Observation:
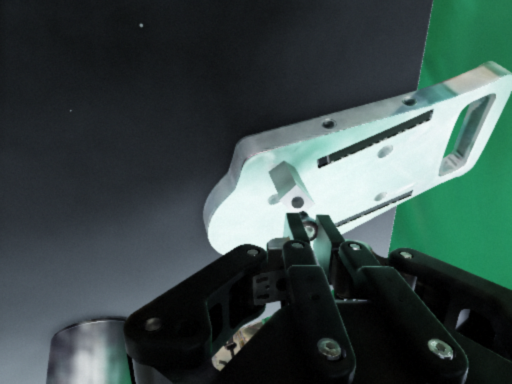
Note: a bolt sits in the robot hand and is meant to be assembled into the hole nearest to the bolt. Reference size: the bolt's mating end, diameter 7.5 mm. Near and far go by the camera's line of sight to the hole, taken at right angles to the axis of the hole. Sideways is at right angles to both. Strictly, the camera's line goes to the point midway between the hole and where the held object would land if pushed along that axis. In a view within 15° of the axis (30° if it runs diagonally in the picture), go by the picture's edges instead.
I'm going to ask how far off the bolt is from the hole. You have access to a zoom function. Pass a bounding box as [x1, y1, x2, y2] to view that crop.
[260, 160, 360, 260]
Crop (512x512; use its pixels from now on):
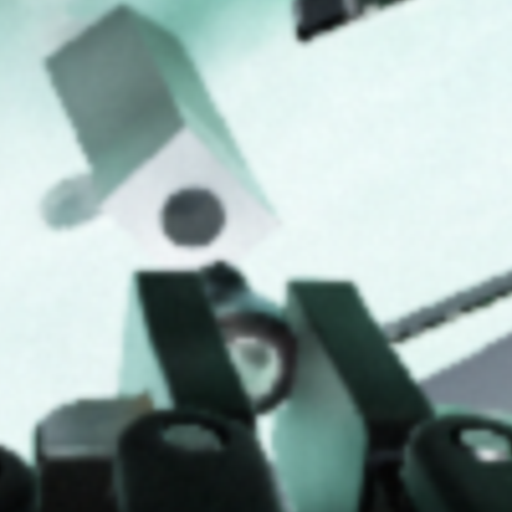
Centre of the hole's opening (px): (192, 217)
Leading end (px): (218, 291)
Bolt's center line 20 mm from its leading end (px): (242, 354)
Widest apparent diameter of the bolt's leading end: 65 px
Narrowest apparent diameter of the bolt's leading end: 60 px
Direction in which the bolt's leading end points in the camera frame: [0.02, -0.25, 0.97]
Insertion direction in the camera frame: [0.01, -0.27, 0.96]
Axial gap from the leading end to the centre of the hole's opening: 15 mm
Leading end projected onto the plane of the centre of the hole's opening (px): (202, 251)
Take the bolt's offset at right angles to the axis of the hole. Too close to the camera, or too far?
Too far.
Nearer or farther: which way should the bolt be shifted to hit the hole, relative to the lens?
Nearer
